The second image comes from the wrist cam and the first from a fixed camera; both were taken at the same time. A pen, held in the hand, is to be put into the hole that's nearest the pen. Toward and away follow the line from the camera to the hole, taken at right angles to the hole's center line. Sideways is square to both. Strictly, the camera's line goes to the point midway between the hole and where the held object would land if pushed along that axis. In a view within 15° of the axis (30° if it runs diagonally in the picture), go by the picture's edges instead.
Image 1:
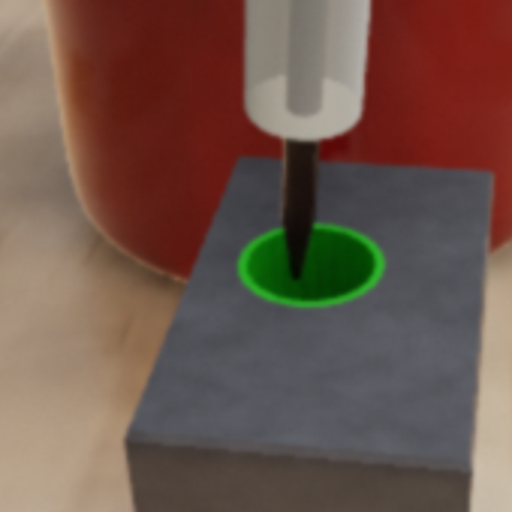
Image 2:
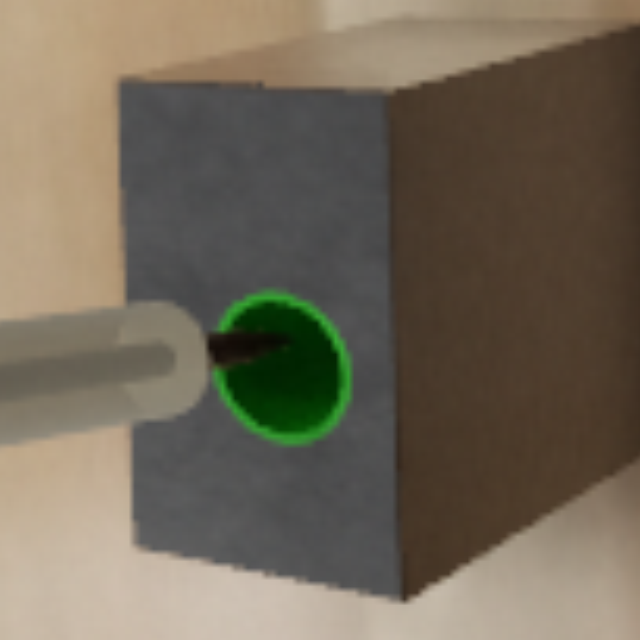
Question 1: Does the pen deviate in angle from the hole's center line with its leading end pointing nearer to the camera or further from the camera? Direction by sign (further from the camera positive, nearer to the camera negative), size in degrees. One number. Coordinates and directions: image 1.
7

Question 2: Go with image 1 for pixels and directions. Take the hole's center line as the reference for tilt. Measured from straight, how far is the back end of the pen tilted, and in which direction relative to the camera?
7°, toward the camera

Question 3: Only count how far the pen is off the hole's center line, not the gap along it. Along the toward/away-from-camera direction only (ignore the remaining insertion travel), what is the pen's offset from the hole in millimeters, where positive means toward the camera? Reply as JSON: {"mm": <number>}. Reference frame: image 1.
{"mm": 2.1}

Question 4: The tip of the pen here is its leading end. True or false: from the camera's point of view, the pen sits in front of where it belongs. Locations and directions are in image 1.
True

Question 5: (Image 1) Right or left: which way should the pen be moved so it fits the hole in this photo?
right
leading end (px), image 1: (295, 277)
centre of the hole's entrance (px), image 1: (311, 263)
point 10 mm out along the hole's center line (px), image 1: (308, 153)
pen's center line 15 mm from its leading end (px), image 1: (303, 118)
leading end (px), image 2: (288, 339)
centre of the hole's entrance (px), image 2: (280, 367)
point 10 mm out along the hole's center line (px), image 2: (212, 396)
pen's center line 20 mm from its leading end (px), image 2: (126, 363)
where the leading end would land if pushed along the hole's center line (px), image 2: (289, 339)
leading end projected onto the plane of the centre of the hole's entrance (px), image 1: (295, 279)

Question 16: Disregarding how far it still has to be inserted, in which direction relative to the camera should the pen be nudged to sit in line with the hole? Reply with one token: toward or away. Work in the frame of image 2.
away

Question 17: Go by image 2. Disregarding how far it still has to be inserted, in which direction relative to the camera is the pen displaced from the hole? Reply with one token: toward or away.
toward

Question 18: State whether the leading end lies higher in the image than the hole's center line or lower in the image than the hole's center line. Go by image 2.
higher
